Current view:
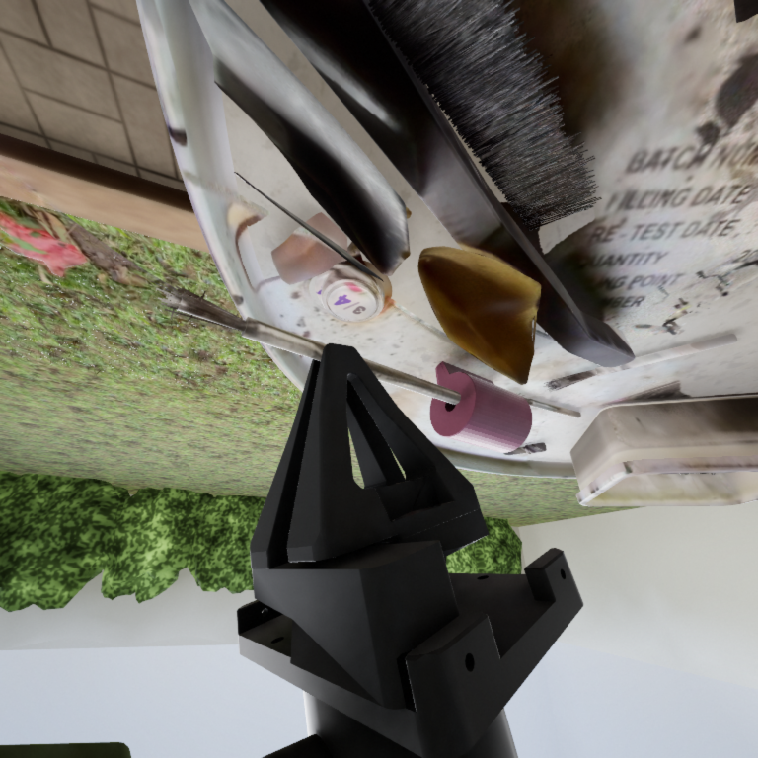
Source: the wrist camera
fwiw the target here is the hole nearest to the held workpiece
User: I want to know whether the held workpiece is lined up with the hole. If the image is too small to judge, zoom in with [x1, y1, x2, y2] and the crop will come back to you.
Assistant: [400, 340, 500, 440]
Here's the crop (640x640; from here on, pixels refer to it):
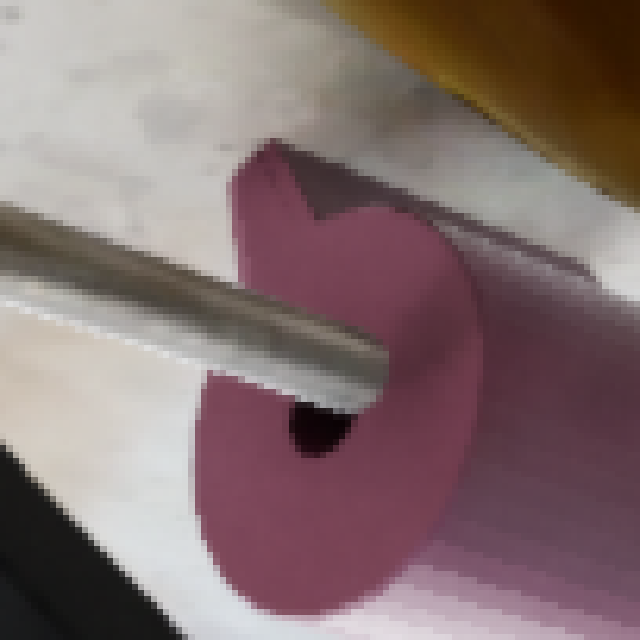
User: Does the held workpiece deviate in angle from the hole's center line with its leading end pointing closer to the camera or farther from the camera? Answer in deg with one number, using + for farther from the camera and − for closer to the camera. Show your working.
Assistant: If it were straight, the held workpiece would be seen about 51° from end-on
It's seen about 40° from end-on
Its back end leans 51 - 40 = 11° closer to the camera, so its leading end points farther from the camera
Final answer: 11
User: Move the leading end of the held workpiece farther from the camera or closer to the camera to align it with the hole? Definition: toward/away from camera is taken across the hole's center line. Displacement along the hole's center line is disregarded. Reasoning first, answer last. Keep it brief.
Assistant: Leading end at (364, 374), hole at (323, 408)
Gap along the axis ≈ 3.5 mm
Pushed straight in, it lands at (393, 384)
Its miss has a component of 57.9 px closer to the camera
Scale that way ≈ 6.96 px/mm
Offset = 57.9 / 6.96 = 8.3 mm
Final answer: Farther
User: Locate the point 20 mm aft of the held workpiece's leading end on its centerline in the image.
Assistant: (219, 319)
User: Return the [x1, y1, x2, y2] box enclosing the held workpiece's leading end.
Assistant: [331, 335, 398, 414]
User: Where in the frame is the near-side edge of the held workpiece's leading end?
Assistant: (396, 385)
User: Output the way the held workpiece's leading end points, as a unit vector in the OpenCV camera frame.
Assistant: [0.77, 0.27, 0.58]
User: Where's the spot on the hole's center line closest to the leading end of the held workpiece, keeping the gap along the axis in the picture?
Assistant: (295, 398)
